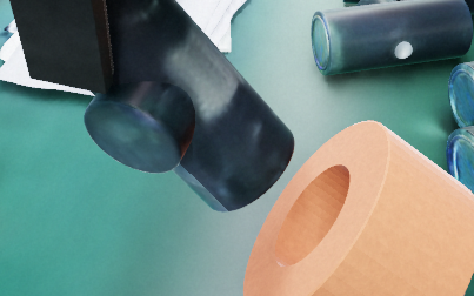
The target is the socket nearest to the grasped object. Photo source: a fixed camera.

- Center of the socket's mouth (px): (311, 214)
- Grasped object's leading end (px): (251, 169)
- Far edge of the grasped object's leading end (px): (232, 153)
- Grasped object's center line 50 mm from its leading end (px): (175, 90)
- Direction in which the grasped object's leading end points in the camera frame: [0.59, 0.68, 0.43]
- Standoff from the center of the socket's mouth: 36.2 mm
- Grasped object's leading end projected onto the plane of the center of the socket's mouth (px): (316, 214)
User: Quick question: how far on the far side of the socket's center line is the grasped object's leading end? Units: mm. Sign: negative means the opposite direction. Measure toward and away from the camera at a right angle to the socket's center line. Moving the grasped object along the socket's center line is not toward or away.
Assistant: -5.4
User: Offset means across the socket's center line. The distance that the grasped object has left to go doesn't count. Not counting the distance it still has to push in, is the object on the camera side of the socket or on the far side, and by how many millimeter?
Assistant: On the camera side, 5.4 mm.
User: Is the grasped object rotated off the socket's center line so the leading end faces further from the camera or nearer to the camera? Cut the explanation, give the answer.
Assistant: Further
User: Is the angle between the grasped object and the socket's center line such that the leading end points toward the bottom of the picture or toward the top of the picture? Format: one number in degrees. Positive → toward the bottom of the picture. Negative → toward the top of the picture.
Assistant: 10
